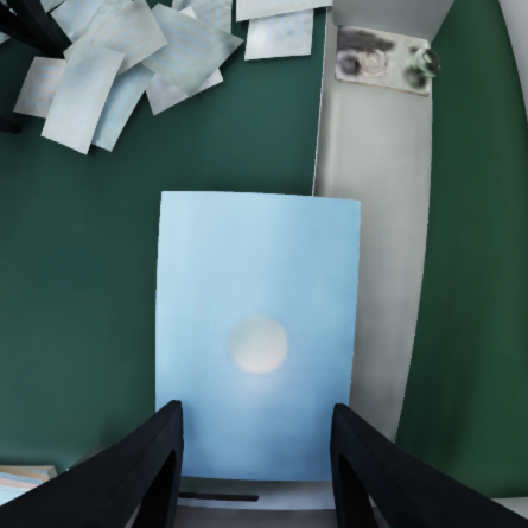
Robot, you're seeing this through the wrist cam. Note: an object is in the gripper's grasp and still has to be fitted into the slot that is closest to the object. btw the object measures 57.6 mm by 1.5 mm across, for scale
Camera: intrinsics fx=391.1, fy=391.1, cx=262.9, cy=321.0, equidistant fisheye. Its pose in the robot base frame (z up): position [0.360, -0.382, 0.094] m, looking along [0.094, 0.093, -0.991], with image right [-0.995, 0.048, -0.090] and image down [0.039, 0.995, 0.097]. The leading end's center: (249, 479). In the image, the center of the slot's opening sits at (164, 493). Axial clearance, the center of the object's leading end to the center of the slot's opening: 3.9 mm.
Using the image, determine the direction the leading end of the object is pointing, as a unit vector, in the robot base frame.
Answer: [0.09, 1.00, 0.00]

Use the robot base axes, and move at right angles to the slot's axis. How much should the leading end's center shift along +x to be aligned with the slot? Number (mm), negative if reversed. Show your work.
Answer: Move right ≈ -27.0 mm, along [-0.96, 0.01, -0.27]
Move farther from the camera ≈ 2.1 mm, along [0.27, 0.00, -0.96]
x: -27.0 × -0.96 + 2.1 × 0.27 = 26.5 mm
Answer: 26.5

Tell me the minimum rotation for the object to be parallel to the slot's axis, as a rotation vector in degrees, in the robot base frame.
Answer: [0, 0, 5]

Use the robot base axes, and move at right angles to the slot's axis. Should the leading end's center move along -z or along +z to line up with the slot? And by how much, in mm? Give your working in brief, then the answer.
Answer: Move right ≈ -27.0 mm, along [-0.96, 0.01, -0.27]
Move farther from the camera ≈ 2.1 mm, along [0.27, 0.00, -0.96]
z: -27.0 × -0.27 + 2.1 × -0.96 = 5.3 mm
Answer: 5.3 mm +z

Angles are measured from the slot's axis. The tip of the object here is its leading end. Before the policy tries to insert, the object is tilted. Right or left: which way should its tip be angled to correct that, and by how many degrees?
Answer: Right, 5 degrees

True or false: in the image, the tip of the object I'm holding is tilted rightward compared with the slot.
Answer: False

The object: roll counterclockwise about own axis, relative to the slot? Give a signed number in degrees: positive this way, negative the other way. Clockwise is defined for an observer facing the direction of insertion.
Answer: 7

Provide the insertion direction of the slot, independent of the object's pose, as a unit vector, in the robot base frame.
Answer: [0.01, 1.00, 0.00]

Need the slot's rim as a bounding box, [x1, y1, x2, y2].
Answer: [82, 481, 259, 501]

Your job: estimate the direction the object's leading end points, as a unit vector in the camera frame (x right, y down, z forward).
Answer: [-0.05, 0.99, 0.10]

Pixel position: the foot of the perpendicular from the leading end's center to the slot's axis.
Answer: (163, 482)

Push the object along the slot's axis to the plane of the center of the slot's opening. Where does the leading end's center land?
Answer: (249, 489)
